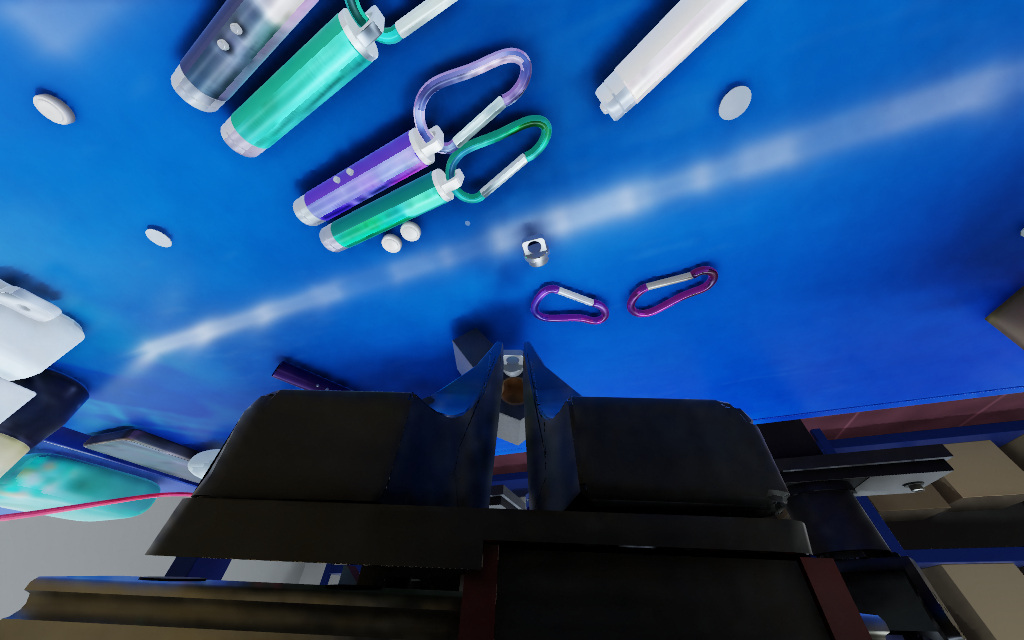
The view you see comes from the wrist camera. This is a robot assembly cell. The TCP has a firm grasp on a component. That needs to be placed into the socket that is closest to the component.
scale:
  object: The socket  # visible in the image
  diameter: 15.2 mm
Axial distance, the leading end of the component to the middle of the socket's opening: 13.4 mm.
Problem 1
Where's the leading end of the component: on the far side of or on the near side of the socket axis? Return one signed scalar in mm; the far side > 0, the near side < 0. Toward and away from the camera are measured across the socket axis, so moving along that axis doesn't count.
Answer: 4.1
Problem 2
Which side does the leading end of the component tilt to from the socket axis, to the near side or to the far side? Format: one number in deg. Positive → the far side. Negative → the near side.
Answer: -1
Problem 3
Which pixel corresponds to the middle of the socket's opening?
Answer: [515, 390]
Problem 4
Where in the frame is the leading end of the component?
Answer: [512, 369]
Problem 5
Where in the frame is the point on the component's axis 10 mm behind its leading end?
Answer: [512, 356]
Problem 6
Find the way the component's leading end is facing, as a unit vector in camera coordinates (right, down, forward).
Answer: [0.01, 0.71, 0.71]
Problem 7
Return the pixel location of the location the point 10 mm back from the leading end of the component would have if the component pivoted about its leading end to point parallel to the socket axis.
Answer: [513, 357]
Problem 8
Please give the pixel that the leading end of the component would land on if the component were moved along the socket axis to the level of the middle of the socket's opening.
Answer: [512, 383]
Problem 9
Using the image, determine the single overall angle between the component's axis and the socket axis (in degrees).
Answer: 2°
